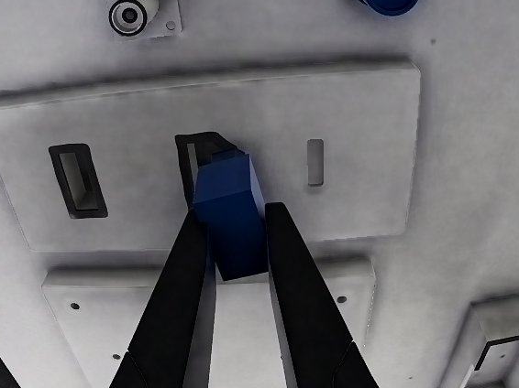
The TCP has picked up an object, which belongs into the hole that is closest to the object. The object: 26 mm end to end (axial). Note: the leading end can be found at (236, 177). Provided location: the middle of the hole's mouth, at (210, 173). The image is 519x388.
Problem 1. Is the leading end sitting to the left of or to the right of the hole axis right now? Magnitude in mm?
6.9 mm right
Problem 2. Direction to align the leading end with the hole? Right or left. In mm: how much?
6.9 mm left
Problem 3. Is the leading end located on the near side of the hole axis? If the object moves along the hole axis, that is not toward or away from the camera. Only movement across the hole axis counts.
yes
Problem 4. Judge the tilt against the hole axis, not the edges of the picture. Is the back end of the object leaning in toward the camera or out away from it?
toward
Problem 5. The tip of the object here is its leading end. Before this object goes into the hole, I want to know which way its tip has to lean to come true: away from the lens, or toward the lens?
Toward the lens
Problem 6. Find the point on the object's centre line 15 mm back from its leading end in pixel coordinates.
(236, 209)
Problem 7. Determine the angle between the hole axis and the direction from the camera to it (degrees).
31.9
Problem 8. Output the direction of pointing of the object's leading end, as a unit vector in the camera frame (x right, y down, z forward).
[0.07, -0.43, 0.90]
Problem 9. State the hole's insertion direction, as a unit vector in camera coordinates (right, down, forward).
[0.09, -0.49, 0.87]
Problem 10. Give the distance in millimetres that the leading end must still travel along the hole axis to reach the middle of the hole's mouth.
2.5 mm
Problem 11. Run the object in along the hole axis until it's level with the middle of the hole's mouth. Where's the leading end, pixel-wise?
(237, 172)
